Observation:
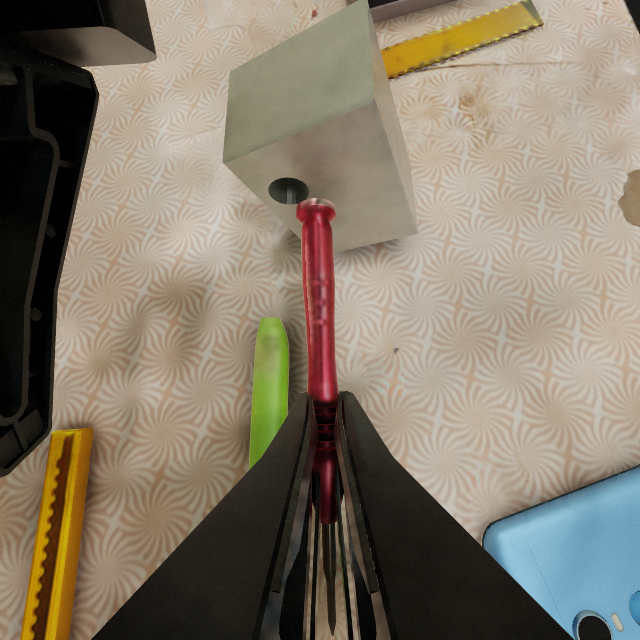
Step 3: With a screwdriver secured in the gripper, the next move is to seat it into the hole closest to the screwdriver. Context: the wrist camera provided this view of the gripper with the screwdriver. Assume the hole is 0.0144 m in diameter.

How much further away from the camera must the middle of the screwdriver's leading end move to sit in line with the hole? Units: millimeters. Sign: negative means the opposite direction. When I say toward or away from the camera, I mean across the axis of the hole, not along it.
2.9
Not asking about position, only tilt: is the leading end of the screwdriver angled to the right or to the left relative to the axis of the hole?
Left
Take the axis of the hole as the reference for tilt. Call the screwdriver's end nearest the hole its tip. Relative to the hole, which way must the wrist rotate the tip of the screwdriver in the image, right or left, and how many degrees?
Right, 2 degrees
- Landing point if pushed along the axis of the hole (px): [315, 187]
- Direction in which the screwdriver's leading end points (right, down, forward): [-0.04, -0.97, 0.23]
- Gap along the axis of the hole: 8.1 mm
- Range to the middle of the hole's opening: 12.3 cm
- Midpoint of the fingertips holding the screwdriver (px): [324, 410]
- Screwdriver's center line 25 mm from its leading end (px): [318, 276]
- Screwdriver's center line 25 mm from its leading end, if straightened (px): [316, 274]
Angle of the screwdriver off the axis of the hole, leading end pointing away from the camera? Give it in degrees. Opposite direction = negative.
-3
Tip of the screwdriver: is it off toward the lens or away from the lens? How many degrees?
Toward the lens, 3°
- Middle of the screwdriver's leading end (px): [315, 207]
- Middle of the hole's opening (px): [288, 191]
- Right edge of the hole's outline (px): [309, 192]
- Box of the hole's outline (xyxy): [268, 177, 309, 204]
